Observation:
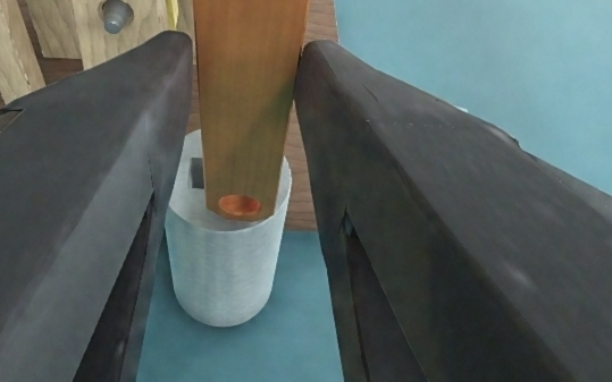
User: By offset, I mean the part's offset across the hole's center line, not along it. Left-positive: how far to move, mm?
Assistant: 3.7 mm
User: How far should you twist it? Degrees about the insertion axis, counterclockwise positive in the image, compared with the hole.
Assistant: +4
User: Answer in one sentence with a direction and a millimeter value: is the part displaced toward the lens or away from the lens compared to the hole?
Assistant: It is displaced 9.2 mm toward the lens.
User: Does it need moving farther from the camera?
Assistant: Yes.
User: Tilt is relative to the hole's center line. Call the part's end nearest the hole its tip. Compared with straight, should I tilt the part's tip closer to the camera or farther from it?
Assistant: Closer to the camera.
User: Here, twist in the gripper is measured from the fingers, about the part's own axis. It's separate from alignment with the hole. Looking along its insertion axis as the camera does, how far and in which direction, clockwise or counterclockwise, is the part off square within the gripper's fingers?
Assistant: It's 4° clockwise off square in the fingers.
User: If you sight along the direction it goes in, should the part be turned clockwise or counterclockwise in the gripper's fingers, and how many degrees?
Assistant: Counterclockwise, 4 degrees
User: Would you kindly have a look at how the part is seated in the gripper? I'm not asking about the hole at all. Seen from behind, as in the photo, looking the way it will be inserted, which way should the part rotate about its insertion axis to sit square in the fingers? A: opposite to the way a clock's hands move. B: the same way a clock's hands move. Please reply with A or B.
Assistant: A
